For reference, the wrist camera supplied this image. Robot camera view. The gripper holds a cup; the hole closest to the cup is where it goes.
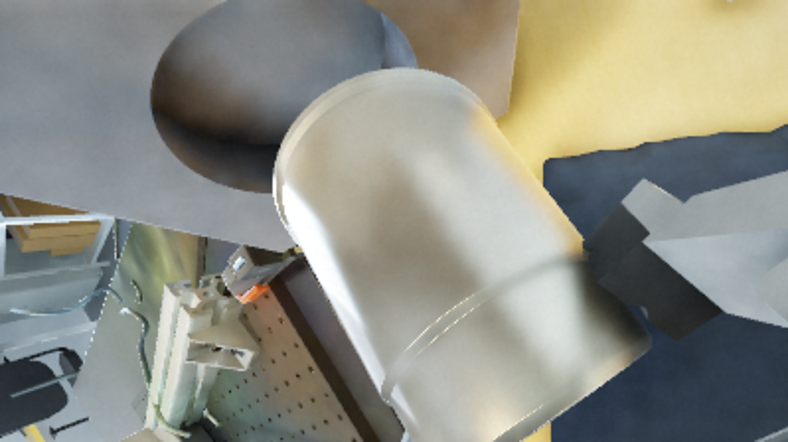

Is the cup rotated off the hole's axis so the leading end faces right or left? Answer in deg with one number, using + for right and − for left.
2

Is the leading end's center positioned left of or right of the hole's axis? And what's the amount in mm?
9.8 mm right

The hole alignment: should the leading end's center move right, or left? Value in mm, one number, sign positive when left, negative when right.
9.8

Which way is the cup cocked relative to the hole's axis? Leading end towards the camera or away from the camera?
Away

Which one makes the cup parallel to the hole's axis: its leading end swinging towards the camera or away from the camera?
Towards

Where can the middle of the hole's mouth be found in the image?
(317, 119)

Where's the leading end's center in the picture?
(407, 193)

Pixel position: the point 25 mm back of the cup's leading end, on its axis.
(446, 252)

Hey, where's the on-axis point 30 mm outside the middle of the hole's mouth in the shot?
(374, 204)

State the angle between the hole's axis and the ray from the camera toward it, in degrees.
52

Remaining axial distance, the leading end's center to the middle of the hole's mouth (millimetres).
32.1 mm

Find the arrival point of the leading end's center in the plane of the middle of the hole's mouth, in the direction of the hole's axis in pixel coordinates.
(346, 102)

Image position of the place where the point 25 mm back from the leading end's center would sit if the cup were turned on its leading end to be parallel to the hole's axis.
(454, 263)

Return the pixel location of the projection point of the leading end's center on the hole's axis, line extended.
(378, 210)
